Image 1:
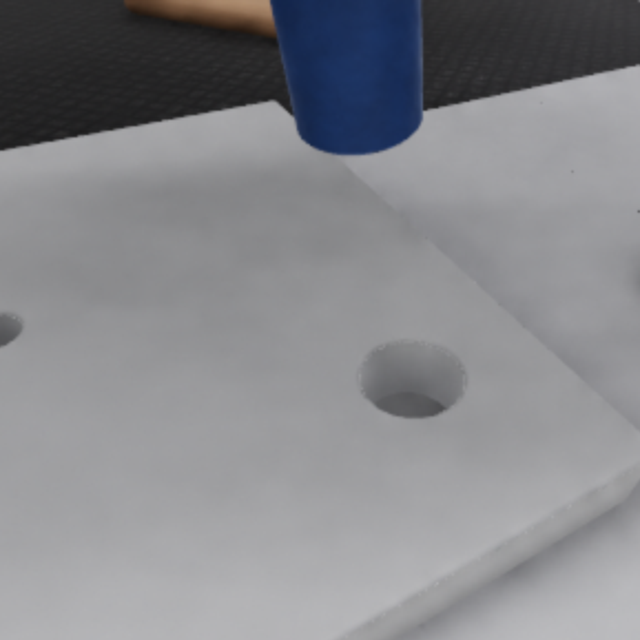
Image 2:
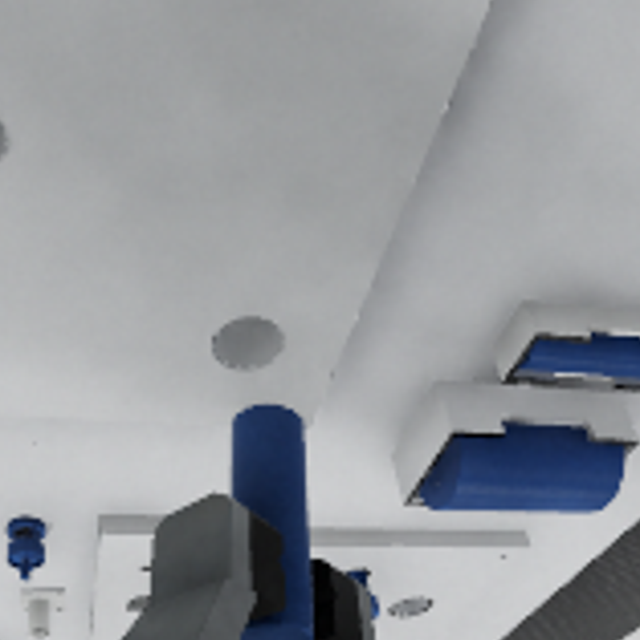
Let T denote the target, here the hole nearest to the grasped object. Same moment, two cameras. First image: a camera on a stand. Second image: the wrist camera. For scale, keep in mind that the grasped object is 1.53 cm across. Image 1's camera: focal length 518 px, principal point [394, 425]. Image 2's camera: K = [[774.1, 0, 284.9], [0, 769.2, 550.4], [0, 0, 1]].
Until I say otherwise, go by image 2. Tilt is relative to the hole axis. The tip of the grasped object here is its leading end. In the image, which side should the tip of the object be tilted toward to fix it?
Left
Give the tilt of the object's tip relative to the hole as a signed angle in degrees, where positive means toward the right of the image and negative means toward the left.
+7°
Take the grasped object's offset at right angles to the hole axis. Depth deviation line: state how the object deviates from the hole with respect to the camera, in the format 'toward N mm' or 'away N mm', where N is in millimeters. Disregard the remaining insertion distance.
toward 11.7 mm
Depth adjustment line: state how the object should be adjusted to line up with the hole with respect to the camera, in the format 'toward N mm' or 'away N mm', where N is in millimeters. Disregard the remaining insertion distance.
away 11.7 mm
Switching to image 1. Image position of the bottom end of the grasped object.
[360, 123]
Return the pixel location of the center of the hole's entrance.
[412, 375]
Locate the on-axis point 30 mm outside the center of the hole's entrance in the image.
[425, 199]
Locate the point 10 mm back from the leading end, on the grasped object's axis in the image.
[349, 25]
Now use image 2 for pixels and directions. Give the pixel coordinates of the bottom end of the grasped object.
[267, 426]
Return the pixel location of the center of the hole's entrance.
[248, 345]
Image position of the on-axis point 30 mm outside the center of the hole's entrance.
[264, 442]
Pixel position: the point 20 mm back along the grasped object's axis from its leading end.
[268, 505]
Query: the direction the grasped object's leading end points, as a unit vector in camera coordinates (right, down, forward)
[-0.02, -0.87, 0.50]
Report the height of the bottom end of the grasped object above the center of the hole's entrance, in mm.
34.9
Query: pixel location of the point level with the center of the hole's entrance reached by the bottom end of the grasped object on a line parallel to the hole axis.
[247, 308]
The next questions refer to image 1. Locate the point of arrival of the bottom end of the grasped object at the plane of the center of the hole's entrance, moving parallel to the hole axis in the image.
[364, 339]
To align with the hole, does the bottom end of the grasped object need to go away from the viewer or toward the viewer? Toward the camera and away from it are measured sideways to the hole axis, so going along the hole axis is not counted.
Toward
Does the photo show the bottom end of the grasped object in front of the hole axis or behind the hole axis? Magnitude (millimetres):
8.4 mm behind
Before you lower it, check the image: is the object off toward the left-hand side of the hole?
Yes
